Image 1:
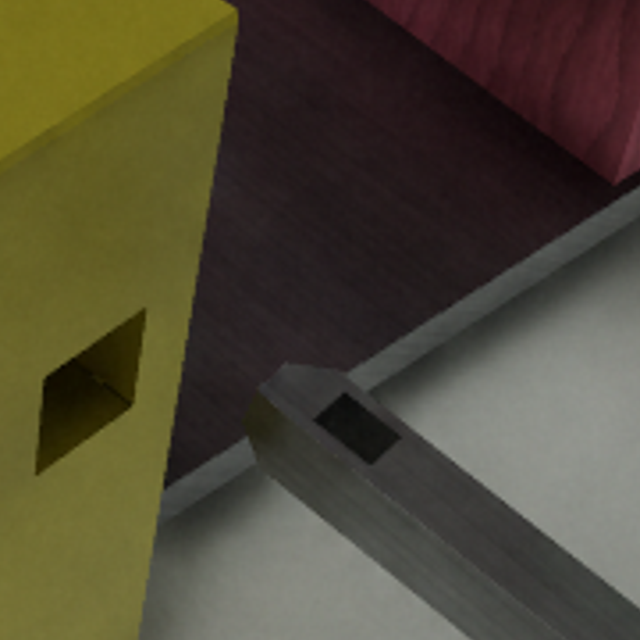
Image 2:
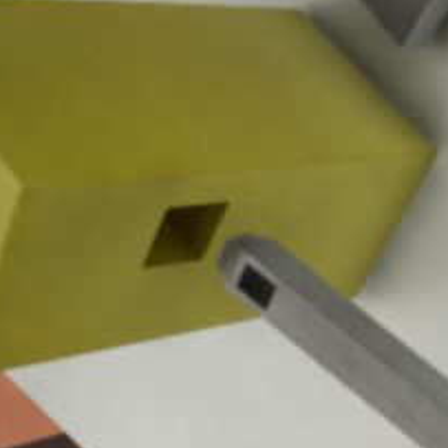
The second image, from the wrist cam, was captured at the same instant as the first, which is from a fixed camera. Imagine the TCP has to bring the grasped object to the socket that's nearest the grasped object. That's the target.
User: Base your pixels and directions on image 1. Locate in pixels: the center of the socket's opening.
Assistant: (90, 392)
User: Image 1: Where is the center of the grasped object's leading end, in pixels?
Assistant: (264, 392)
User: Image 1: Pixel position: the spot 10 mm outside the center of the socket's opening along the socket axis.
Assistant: (168, 452)
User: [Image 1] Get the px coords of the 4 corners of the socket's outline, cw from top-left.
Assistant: (43, 377), (147, 305), (133, 406), (34, 477)
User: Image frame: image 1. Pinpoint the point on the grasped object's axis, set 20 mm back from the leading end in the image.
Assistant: (436, 529)
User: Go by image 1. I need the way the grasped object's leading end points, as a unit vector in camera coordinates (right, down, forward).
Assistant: [-0.72, -0.64, 0.25]
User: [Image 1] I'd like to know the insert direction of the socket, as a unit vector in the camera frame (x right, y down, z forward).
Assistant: [-0.68, -0.61, 0.41]
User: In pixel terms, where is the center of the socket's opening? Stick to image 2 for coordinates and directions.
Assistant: (185, 235)
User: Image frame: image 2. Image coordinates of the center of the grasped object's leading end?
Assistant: (230, 248)
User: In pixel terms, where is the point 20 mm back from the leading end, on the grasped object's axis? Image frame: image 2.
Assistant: (321, 321)
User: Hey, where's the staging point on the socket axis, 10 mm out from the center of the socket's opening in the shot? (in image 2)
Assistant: (219, 274)
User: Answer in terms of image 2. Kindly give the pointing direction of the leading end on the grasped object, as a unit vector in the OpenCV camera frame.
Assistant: [-0.76, -0.61, 0.24]
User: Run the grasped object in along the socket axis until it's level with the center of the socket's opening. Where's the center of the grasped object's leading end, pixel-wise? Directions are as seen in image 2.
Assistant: (185, 196)
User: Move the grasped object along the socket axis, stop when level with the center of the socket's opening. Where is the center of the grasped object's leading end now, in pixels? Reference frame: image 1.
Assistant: (161, 315)
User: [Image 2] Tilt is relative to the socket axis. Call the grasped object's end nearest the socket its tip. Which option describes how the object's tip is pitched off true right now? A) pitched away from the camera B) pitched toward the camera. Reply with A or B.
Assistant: B
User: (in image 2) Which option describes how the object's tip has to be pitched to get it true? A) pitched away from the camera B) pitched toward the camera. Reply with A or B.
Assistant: A
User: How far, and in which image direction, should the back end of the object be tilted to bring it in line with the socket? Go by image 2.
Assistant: 9° to the left
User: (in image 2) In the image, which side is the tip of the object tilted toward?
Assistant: Left
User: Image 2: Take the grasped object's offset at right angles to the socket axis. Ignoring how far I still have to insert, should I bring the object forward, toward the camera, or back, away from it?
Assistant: I should bring it back.
